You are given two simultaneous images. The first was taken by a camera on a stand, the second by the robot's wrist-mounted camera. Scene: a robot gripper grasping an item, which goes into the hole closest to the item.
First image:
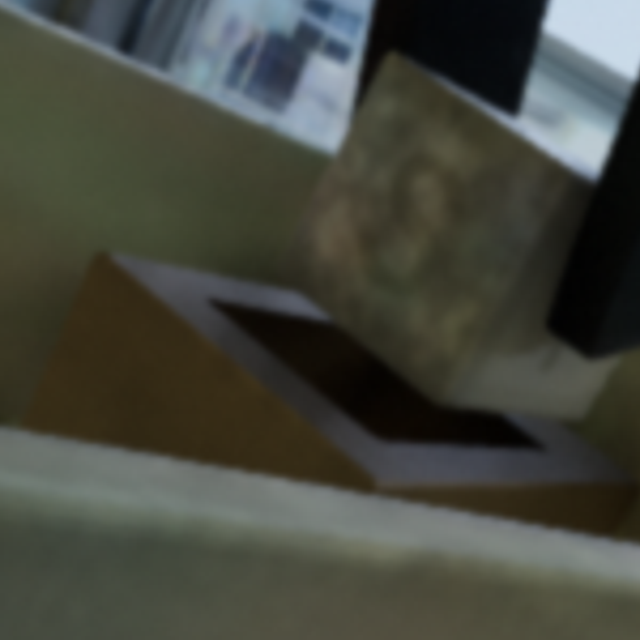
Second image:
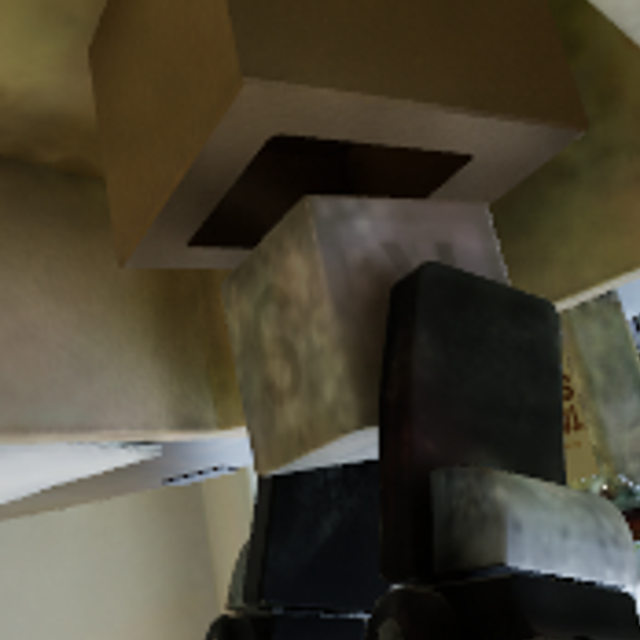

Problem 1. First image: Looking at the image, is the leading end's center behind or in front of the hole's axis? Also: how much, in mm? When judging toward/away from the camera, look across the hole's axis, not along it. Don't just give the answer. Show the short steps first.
The first image: leading end at [436, 354], hole at [388, 379]
The second image: leading end at [349, 242], hole at [326, 202]
Let g be the gap along the axis, d the offset away from the first image's camera, and s the offset to the right in the first image
s ≈ 3.8 mm
In the first image it looks 5.5 mm out along the axis: 0.96 g + 0.29 d = 5.5
In the second image it looks 2.0 mm across the axis (right is positive): 1.0 d + 0.1 s = 2.0
Solving: g = 5.2 mm, d = 1.6 mm
Answer: Behind, 1.6 mm

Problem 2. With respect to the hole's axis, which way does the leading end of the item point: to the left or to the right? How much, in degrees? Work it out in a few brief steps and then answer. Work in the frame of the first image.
Leading end at [436, 354]
30 mm back along its center line: [551, 147]
If it were straight, that would be at [544, 143]
The difference has a component of 7.1 px to the right
At about 8.6 px/mm, that's 7.1 / 8.6 = 0.8 mm
Its rear end leans asin(0.8 / 30) = 2° that way, so its leading end points to the left
Answer: Left, 2°

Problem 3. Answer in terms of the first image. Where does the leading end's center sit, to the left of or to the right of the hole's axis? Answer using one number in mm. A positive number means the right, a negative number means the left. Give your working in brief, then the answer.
Leading end at [436, 354], hole at [388, 379]
Gap along the axis ≈ 5.3 mm
Pushed straight in, it lands at [418, 390]
Its miss has a component of 31.6 px to the right
Scale that way ≈ 8.29 px/mm
Offset = 31.6 / 8.29 = 3.8 mm
Answer: 3.8
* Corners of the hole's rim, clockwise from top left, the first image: [202, 297], [396, 334], [550, 450], [378, 441]
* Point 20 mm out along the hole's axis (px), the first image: [459, 239]
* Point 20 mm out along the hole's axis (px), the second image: [355, 332]
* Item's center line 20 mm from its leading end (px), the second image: [379, 372]
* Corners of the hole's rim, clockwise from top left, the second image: [272, 133], [477, 154], [364, 251], [184, 247]
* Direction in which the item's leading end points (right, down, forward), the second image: [-0.22, -0.94, 0.27]
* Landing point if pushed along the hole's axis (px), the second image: [341, 210]
